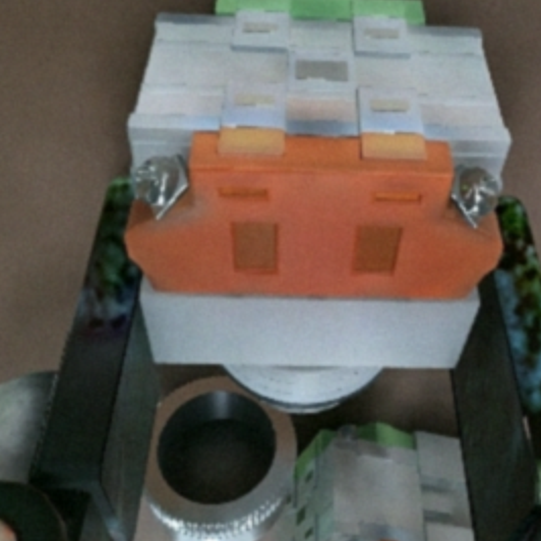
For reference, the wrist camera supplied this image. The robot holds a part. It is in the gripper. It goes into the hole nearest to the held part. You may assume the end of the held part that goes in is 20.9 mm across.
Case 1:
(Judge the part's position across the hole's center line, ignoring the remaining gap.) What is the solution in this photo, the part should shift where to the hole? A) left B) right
A
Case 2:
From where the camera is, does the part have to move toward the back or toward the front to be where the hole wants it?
front
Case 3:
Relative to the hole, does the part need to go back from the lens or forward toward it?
Forward toward the lens, 0.6 mm.
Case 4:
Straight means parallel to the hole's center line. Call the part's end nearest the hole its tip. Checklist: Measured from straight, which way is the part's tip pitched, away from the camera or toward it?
The tip is pitched 4° away from the camera.
